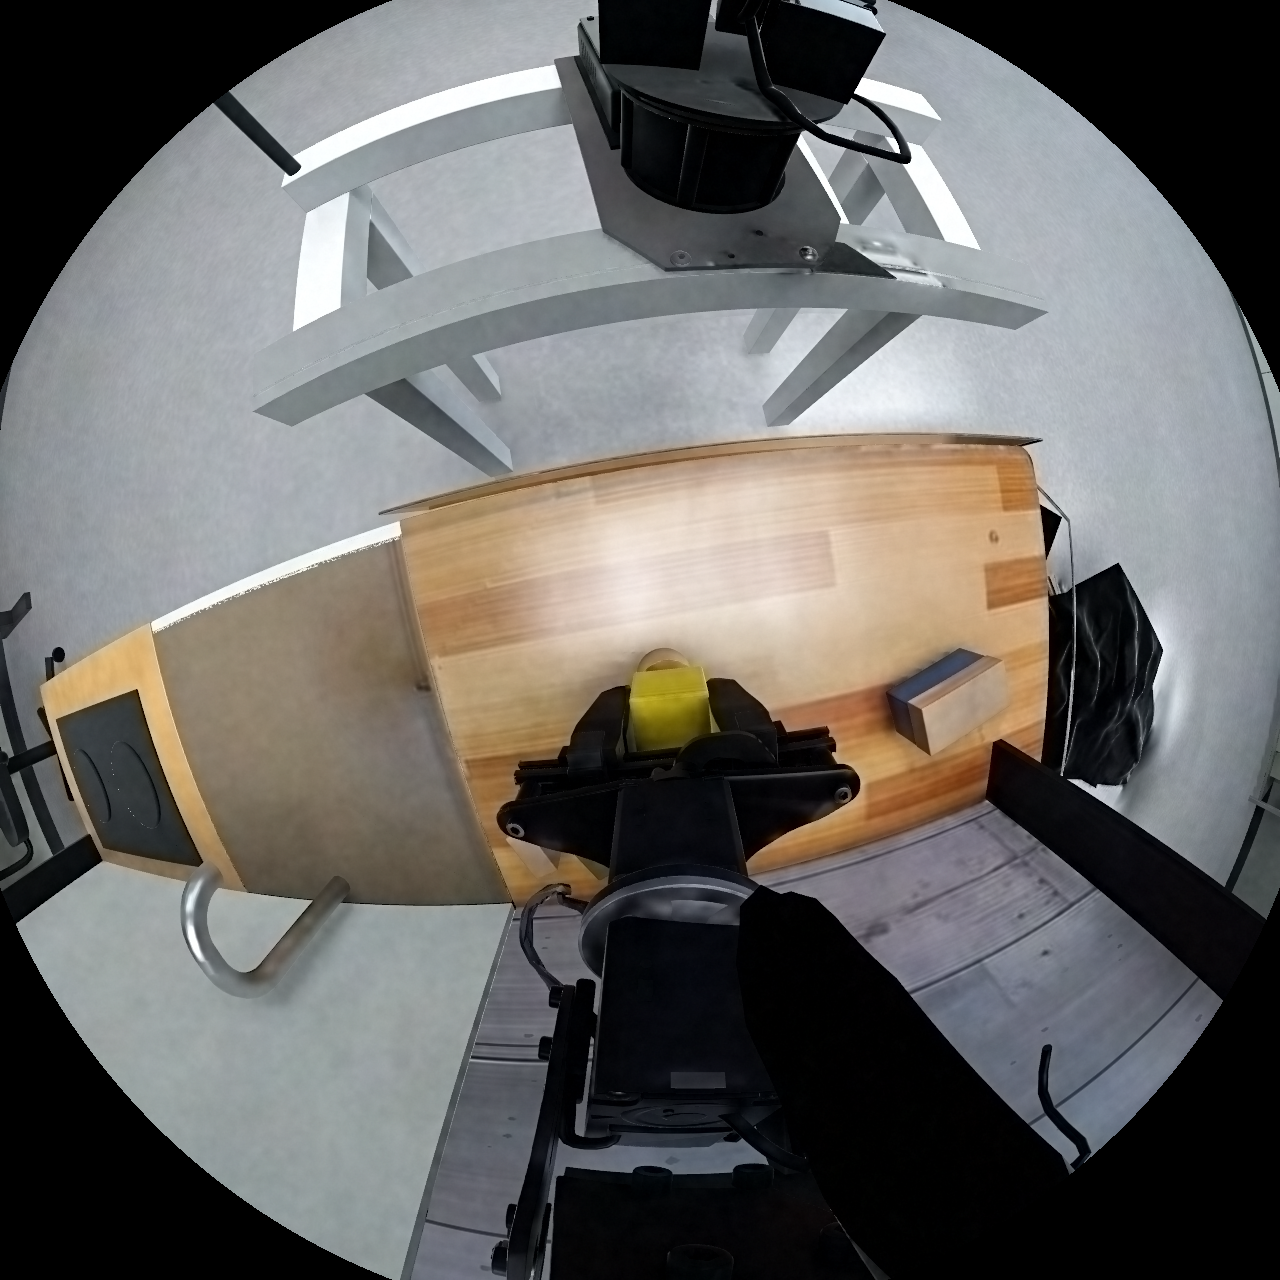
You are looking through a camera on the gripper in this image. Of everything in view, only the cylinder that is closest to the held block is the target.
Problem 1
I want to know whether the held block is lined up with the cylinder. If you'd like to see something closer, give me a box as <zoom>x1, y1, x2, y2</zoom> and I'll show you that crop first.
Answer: <zoom>600, 620, 720, 740</zoom>
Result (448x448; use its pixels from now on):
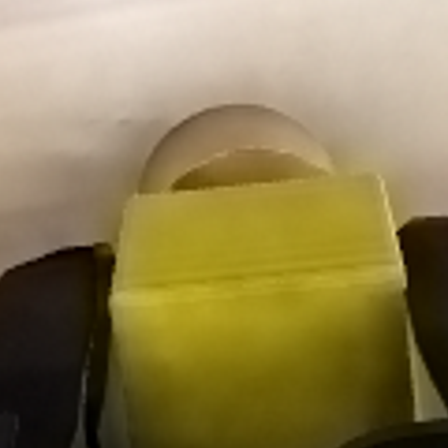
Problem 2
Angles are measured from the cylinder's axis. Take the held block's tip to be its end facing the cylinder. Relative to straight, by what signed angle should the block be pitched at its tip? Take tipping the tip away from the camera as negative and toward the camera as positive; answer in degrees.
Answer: -5°
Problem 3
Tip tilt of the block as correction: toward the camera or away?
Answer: As correction, the tip should be tilted 5° away from the camera.
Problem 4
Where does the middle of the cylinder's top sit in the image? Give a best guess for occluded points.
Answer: (254, 262)
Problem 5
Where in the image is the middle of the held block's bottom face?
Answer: (265, 307)
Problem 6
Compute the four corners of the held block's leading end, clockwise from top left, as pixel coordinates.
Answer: (124, 193), (380, 167), (400, 413), (156, 436)
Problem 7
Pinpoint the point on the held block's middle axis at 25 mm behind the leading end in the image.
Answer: (270, 407)
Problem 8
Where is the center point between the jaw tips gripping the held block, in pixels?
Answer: (265, 325)
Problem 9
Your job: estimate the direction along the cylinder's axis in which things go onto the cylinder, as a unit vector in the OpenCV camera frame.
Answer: [-0.02, -0.16, 0.99]
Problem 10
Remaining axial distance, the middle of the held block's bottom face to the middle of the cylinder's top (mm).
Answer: 18.3 mm
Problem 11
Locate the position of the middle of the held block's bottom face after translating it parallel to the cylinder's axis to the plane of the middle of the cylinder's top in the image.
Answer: (253, 262)
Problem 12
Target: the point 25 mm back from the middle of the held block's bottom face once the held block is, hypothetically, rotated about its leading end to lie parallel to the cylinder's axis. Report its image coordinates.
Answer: (287, 382)
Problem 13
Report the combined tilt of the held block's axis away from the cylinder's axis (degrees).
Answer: 7 deg
